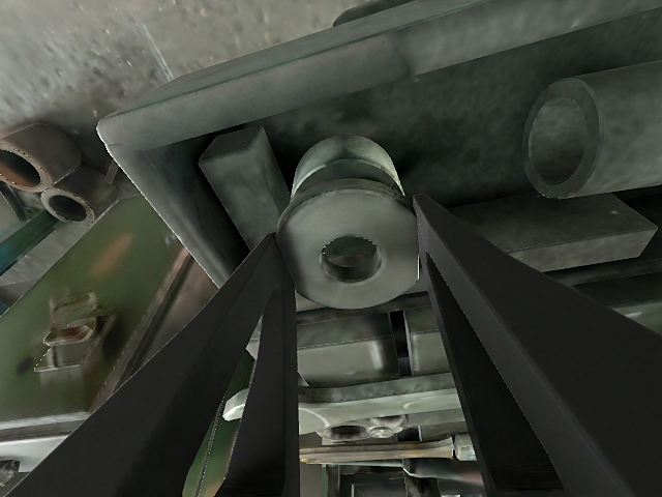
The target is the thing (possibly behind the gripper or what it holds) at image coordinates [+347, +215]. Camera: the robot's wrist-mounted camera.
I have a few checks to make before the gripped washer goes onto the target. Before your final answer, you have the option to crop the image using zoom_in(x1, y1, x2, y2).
zoom_in(230, 70, 480, 320)
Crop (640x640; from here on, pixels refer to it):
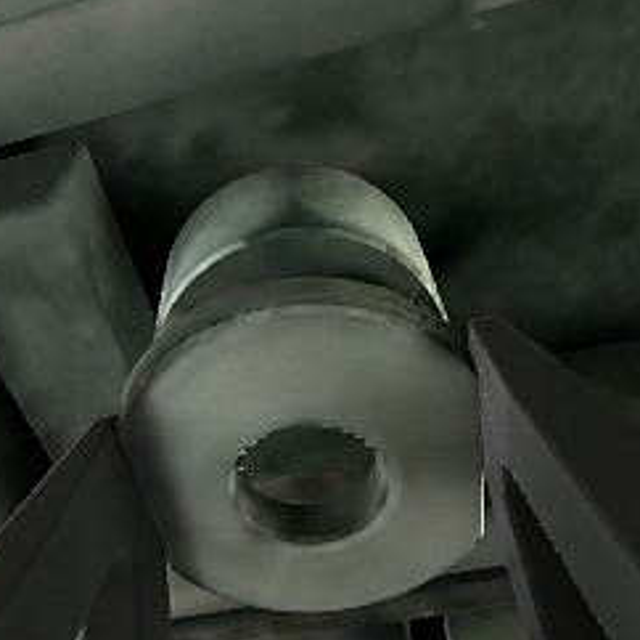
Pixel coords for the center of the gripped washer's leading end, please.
(306, 450)
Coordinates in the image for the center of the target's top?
(301, 372)
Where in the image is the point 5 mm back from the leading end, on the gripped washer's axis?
(307, 477)
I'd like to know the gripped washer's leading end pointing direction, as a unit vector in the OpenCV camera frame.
[0.02, -0.64, 0.77]
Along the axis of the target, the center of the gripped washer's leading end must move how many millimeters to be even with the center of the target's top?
13.5 mm
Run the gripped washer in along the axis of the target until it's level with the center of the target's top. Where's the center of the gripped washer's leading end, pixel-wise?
(300, 384)
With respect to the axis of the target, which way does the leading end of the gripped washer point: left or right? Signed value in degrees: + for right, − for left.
1
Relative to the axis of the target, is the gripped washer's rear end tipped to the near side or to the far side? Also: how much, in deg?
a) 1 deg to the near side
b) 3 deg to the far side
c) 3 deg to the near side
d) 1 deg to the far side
c
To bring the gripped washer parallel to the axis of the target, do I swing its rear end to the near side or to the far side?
far side
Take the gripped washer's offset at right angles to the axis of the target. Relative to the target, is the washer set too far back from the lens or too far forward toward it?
Too far back from the lens, 2.0 mm.
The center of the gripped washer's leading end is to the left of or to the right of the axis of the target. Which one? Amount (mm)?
0.2 mm left
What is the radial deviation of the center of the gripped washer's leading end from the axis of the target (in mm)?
2.0
